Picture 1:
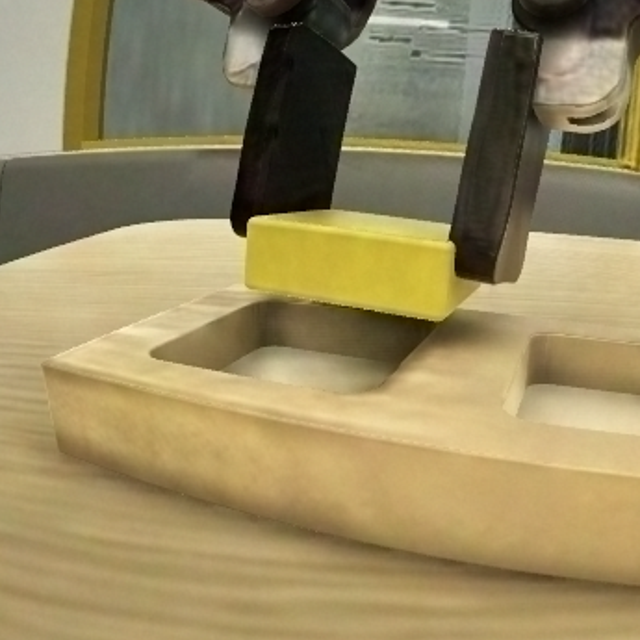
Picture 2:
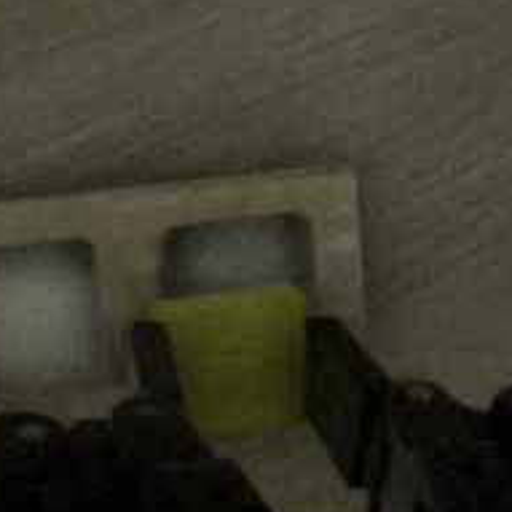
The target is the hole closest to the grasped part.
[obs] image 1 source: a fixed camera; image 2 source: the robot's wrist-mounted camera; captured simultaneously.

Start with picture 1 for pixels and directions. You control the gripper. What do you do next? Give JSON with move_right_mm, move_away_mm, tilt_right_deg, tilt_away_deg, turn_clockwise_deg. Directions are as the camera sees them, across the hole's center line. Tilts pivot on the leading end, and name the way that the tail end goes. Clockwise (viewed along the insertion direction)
{"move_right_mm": -10.9, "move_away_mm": -8.2, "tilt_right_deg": -4, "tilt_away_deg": -1, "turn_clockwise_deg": 1}

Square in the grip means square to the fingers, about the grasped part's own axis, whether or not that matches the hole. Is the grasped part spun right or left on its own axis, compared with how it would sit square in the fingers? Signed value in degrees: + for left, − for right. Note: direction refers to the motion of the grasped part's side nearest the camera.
-6

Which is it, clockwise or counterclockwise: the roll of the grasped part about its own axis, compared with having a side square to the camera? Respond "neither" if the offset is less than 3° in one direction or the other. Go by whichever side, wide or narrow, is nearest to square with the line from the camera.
Clockwise
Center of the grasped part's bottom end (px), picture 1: (371, 288)
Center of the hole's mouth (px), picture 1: (302, 335)
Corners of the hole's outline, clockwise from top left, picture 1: (136, 354), (264, 297), (444, 319), (367, 397)
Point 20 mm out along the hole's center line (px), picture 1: (303, 202)
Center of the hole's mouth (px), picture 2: (245, 295)
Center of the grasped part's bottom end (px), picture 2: (227, 355)
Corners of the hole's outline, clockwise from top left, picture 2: (162, 226), (311, 209), (320, 358), (176, 381)
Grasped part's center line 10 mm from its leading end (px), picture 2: (236, 368)
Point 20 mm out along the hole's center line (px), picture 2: (271, 312)
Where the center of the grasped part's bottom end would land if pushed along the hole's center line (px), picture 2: (221, 349)
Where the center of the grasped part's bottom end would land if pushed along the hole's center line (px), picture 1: (370, 320)

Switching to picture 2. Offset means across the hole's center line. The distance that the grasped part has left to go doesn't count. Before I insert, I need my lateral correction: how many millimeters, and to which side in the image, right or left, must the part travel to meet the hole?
5 mm, right

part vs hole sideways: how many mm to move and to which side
5 mm, right
